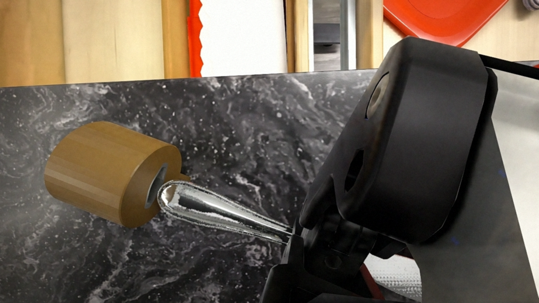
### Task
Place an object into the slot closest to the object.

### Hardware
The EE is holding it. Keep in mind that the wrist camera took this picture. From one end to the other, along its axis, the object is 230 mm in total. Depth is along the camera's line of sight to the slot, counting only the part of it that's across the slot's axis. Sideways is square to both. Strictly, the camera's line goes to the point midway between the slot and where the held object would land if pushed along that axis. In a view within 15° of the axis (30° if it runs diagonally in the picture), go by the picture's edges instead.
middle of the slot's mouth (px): [156, 185]
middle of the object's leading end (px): [158, 191]
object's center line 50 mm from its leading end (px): [245, 220]
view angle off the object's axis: 67°
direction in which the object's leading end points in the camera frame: [-0.95, -0.32, 0.00]
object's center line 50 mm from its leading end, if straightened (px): [244, 224]
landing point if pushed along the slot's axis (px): [155, 190]
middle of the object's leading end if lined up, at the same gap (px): [159, 186]
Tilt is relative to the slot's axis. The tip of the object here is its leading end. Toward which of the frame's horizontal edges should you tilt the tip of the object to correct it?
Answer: Toward the top edge
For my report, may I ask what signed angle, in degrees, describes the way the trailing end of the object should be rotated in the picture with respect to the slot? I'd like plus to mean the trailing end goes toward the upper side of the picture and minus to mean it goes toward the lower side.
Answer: -2°
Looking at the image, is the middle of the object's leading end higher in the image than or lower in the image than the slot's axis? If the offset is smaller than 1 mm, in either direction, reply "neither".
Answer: lower
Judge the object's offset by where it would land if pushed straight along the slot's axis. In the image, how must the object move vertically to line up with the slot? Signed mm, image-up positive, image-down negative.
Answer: +2.4 mm
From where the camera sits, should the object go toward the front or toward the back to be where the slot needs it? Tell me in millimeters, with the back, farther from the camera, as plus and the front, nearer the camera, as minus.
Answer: -1.9 mm
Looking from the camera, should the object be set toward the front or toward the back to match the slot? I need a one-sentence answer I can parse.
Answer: It should be set toward the front.
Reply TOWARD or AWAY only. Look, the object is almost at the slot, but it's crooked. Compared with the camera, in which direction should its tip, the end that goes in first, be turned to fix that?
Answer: AWAY
